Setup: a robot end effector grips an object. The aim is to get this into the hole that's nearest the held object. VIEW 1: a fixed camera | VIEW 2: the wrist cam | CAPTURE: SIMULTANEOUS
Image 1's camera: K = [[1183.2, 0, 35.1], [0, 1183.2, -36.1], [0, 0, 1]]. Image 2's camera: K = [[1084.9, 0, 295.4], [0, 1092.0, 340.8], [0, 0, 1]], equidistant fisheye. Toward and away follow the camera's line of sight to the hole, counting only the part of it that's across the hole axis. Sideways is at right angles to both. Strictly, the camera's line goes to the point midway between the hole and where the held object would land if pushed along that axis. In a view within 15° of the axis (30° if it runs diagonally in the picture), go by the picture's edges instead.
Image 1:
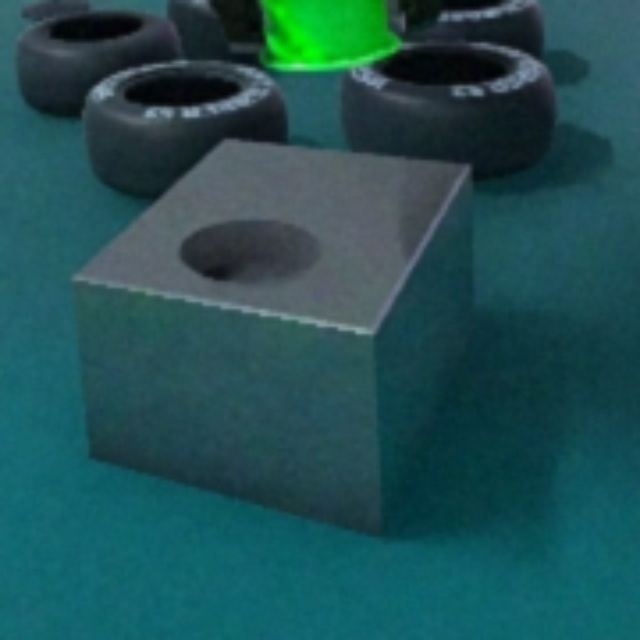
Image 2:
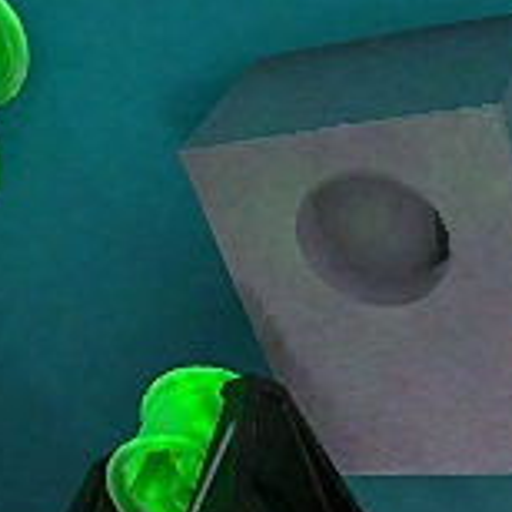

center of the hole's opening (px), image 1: (249,249)
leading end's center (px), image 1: (328,51)
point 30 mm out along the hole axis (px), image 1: (237,62)
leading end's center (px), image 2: (221,430)
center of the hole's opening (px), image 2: (371,241)
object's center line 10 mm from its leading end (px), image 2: (195,488)
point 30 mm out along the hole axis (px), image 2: (298,387)
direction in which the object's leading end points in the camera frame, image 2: [0.25, -0.62, 0.75]
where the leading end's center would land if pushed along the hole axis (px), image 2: (303,281)
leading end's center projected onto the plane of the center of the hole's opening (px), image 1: (338,246)

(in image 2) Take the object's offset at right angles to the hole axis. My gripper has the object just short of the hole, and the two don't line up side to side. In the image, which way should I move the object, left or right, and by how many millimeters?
Right, 5.7 mm

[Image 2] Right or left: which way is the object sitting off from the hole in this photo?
left

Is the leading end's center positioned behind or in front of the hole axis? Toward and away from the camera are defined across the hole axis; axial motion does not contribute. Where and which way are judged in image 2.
behind

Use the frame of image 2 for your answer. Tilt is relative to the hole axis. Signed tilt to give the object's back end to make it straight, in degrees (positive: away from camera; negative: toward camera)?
+3°

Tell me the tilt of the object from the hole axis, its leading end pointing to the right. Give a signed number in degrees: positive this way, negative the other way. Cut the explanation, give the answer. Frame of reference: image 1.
4

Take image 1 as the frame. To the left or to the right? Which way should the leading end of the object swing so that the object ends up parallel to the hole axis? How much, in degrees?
4° left
